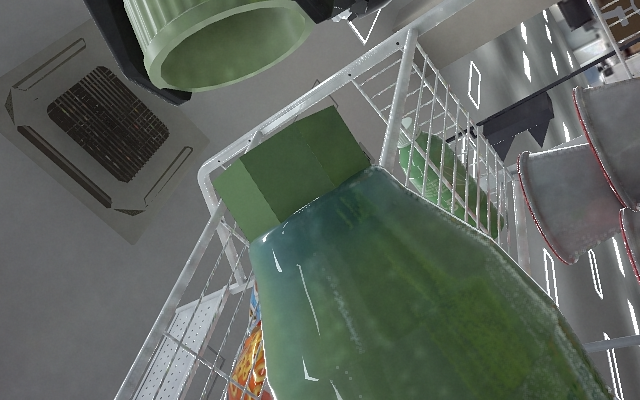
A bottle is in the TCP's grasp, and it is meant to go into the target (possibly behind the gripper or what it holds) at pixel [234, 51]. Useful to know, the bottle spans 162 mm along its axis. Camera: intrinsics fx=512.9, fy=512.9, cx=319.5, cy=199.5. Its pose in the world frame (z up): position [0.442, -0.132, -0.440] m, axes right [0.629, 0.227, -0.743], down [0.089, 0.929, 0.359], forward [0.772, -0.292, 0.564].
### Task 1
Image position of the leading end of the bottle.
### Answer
[275, 146]
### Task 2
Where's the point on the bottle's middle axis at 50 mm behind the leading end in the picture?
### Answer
[424, 377]
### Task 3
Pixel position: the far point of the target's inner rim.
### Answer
[245, 75]
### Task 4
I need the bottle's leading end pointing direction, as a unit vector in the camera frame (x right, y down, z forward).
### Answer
[-0.54, -0.84, 0.00]
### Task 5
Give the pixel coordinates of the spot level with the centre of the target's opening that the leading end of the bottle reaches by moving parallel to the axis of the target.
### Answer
[234, 50]
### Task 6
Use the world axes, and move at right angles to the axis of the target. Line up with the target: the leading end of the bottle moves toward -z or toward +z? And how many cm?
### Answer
0.00 cm
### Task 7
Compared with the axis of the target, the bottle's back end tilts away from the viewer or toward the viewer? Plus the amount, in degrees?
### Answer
away, 4 degrees
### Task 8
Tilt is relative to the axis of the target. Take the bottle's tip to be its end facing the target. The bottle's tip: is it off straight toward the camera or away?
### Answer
Toward, by 4°.
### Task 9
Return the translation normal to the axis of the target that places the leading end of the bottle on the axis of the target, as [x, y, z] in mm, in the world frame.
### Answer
[0.1, 0.0, 0.0]
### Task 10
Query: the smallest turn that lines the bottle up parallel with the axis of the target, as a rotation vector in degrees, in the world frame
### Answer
[5, -1, 9]
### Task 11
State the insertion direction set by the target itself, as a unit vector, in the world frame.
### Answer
[-0.27, -0.96, 0.01]
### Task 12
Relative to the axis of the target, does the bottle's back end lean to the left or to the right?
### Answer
right
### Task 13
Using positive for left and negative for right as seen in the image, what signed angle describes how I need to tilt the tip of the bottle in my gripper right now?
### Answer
-9°
